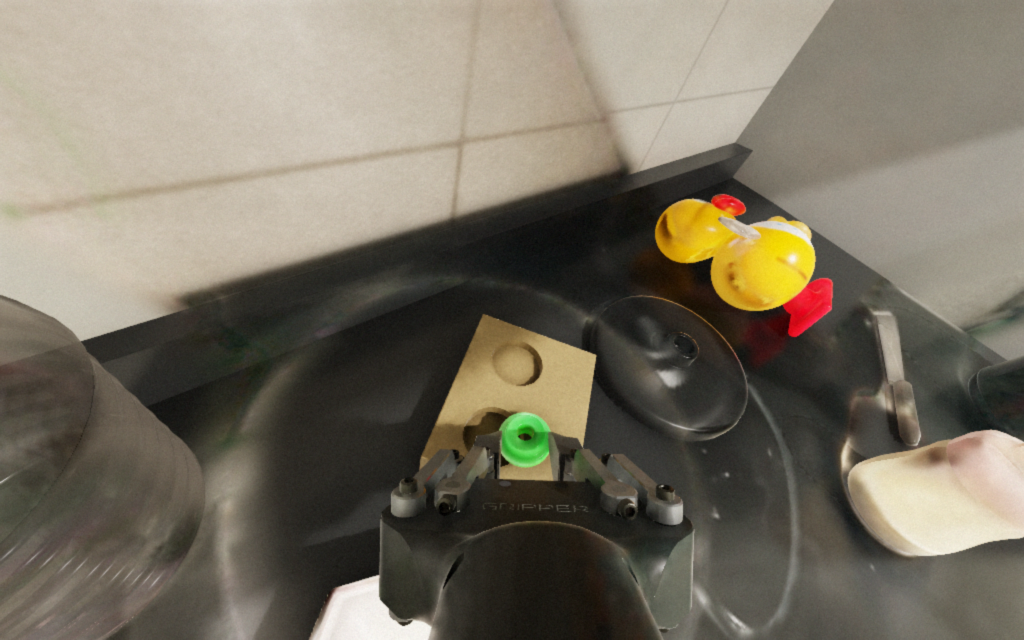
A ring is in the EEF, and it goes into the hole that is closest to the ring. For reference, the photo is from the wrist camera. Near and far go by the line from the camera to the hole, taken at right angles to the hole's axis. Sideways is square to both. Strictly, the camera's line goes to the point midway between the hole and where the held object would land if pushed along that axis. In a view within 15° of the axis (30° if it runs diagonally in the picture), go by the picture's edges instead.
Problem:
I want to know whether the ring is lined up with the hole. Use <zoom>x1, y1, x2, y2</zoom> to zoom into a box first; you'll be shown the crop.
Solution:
<zoom>430, 350, 620, 540</zoom>
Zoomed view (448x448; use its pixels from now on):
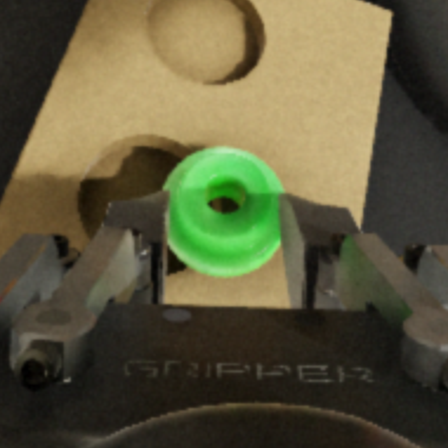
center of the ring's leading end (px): (222, 214)
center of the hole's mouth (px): (150, 201)
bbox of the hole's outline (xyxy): [78, 134, 220, 276]
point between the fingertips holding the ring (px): (223, 197)
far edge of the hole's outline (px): (185, 146)
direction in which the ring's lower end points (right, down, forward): [-0.01, 0.65, 0.76]
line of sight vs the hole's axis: 24°
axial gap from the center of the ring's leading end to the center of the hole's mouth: 5 mm
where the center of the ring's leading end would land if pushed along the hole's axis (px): (217, 221)

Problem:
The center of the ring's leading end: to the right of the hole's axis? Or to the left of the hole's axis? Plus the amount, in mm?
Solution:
18 mm right

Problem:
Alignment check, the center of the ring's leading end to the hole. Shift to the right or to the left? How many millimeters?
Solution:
18 mm left

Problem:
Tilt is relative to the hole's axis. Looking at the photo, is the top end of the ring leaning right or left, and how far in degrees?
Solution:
Left, 12°
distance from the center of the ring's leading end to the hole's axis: 19 mm
